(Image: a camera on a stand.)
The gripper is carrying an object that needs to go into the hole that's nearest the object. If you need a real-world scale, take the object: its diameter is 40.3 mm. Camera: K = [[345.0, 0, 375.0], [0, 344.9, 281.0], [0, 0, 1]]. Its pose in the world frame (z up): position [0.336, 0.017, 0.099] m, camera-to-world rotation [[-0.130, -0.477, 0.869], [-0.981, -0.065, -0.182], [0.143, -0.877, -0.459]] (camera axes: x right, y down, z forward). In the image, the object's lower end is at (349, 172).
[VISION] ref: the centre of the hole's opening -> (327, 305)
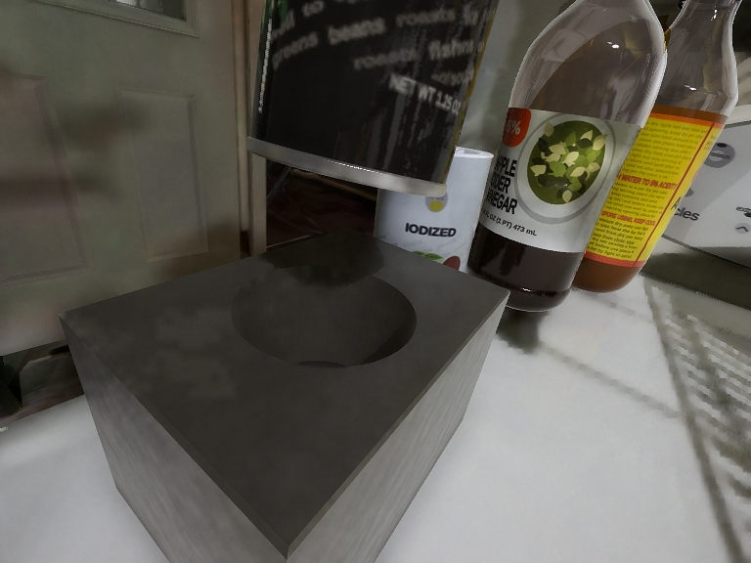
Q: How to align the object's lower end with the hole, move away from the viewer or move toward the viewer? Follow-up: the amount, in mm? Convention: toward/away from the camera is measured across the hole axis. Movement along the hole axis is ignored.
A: toward, 2.8 mm
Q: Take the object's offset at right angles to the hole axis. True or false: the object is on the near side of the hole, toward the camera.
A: False
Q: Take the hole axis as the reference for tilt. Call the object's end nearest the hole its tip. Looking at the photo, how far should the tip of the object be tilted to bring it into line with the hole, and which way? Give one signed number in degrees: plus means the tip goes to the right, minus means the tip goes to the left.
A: 5.4°
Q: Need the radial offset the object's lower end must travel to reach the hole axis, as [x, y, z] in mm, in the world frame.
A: [-2.7, 2.0, 0.0]
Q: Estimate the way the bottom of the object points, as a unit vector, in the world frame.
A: [-0.11, 0.10, -0.99]
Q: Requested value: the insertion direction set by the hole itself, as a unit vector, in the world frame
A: [0.00, 0.00, -1.00]
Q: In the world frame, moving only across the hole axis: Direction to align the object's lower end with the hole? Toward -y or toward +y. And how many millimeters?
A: +y, 2.0 mm
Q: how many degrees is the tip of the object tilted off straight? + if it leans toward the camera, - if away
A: +7.0°
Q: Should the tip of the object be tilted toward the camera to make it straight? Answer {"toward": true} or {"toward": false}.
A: {"toward": false}
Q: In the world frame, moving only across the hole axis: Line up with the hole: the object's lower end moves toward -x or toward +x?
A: -x
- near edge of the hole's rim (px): (320, 367)
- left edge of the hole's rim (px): (234, 296)
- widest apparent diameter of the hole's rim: 186 px
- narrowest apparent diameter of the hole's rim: 101 px
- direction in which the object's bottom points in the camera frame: [-0.23, 0.91, 0.34]
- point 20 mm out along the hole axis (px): (335, 226)
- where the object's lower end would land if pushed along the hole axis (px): (335, 299)
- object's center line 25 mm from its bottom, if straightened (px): (364, 26)
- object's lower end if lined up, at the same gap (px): (340, 174)
